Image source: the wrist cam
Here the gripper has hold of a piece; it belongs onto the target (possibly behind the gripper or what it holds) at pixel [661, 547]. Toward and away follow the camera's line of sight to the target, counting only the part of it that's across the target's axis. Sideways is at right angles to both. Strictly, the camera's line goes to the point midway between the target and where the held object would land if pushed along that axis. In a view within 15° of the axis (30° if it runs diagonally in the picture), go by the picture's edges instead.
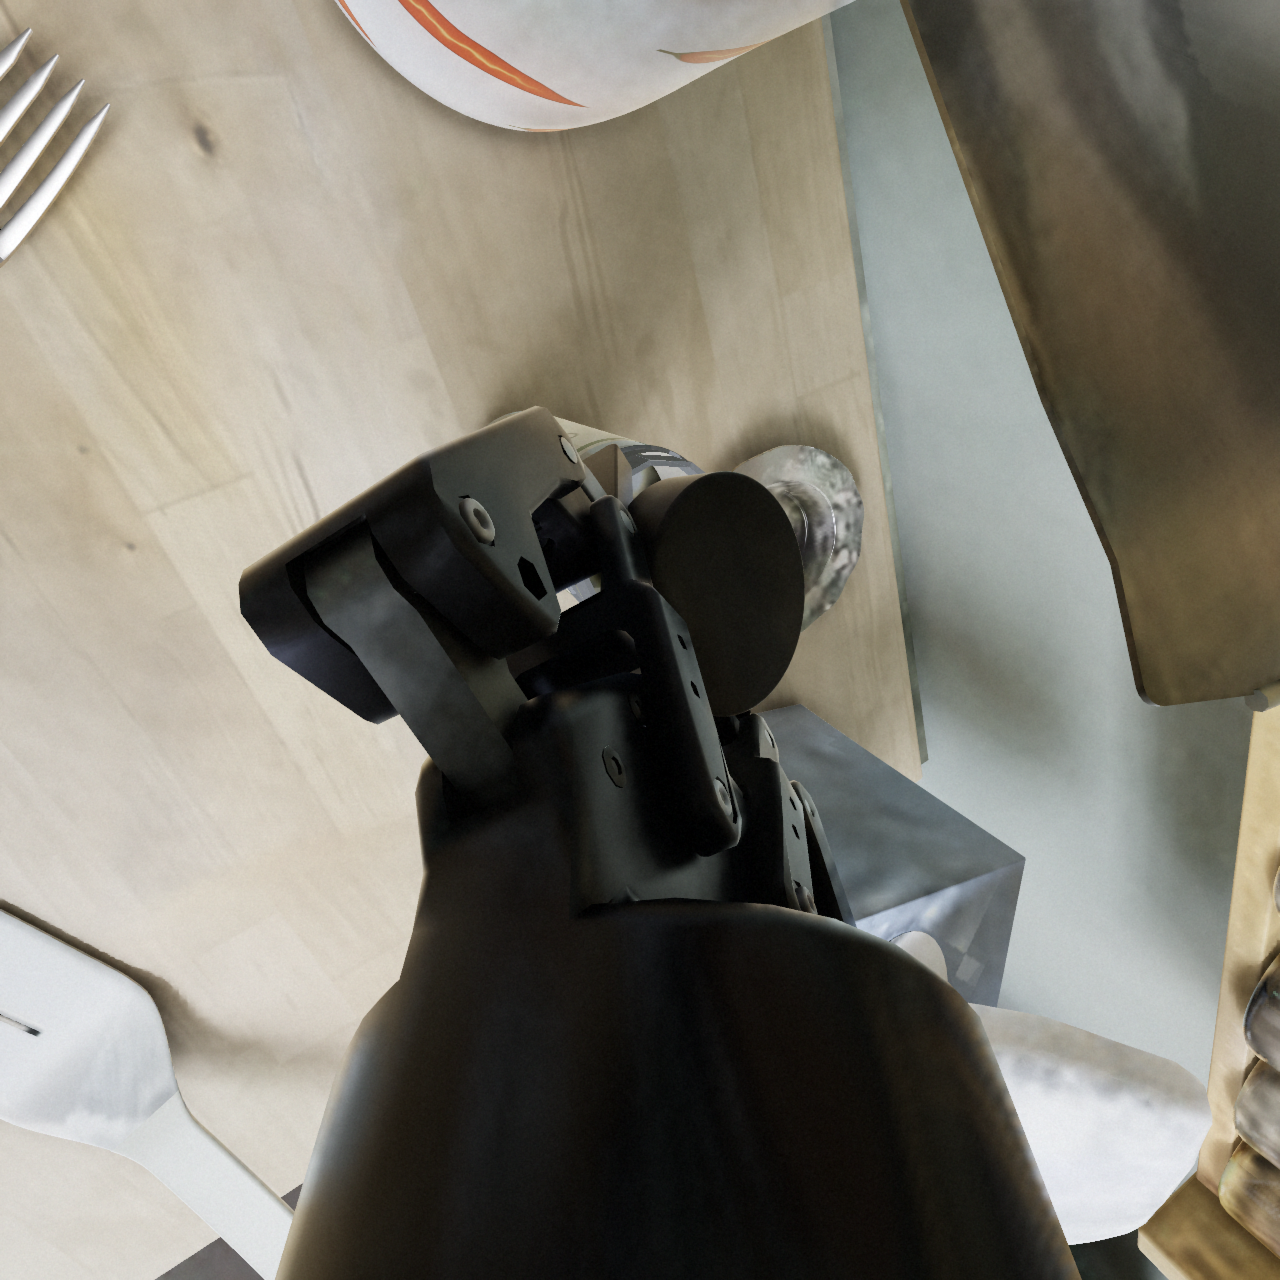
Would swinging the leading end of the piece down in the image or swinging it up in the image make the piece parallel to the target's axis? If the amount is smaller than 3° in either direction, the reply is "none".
up

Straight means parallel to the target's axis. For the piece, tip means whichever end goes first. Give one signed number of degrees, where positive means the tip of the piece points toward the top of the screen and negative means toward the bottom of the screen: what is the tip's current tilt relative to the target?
-21.4

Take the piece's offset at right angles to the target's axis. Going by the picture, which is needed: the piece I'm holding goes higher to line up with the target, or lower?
higher

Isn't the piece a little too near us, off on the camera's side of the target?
Yes

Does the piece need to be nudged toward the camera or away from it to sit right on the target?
Away from it

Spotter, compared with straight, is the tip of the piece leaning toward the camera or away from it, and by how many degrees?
Toward the camera, 8.6°
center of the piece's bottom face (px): [686, 594]
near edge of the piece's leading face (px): [605, 544]
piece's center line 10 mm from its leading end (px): [721, 594]
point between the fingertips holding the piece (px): [641, 554]
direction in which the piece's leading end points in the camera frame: [-0.68, -0.04, 0.73]
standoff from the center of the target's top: 28 mm
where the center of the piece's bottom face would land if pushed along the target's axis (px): [631, 561]
